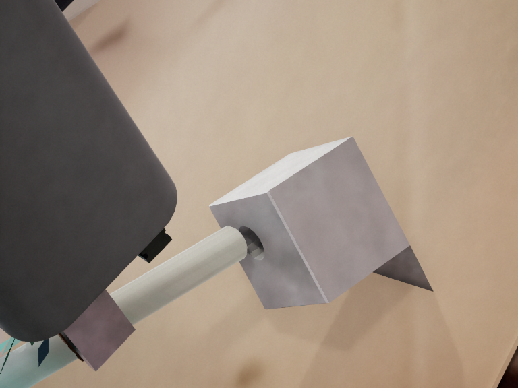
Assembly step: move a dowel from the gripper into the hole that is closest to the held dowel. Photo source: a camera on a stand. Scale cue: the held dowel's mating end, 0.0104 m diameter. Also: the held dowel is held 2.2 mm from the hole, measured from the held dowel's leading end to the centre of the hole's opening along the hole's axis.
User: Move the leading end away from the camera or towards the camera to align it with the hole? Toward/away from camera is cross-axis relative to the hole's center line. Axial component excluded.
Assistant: towards
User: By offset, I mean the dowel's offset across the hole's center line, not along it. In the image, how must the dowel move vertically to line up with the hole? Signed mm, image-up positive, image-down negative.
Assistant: -2.8 mm
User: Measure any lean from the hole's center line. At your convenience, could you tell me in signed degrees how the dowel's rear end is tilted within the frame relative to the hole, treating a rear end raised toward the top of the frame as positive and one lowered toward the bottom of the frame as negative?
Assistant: +2.5°
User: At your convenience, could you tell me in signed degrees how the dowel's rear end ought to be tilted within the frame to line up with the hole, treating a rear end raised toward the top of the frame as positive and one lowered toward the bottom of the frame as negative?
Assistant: -2.5°
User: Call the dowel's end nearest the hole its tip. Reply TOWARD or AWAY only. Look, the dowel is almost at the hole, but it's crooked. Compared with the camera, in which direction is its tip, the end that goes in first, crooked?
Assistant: AWAY
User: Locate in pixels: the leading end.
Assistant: x=237, y=240
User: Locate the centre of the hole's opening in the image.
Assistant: x=251, y=243
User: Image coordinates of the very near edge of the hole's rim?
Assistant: x=259, y=238
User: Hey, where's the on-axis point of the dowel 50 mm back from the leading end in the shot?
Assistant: x=97, y=323
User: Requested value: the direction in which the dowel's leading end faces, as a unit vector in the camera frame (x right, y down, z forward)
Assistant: [0.75, -0.43, 0.50]
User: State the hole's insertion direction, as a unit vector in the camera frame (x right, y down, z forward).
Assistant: [0.74, -0.48, 0.48]
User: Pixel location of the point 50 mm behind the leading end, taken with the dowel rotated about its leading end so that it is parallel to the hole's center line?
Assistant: x=100, y=331
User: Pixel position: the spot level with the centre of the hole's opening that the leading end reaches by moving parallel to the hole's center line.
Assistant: x=243, y=237
